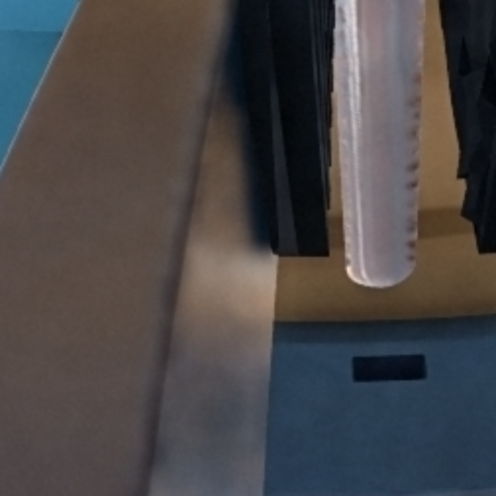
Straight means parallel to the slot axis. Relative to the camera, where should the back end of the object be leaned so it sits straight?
Toward the camera
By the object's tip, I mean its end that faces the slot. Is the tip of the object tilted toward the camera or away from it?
toward
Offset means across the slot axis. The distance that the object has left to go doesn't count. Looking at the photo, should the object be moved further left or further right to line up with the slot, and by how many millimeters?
Further right, 1.5 mm
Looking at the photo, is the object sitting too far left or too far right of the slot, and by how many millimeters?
Too far left, 1.5 mm
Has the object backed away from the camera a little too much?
No
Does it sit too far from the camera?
No.
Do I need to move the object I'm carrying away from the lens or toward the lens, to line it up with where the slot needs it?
I need to move it away from the lens.
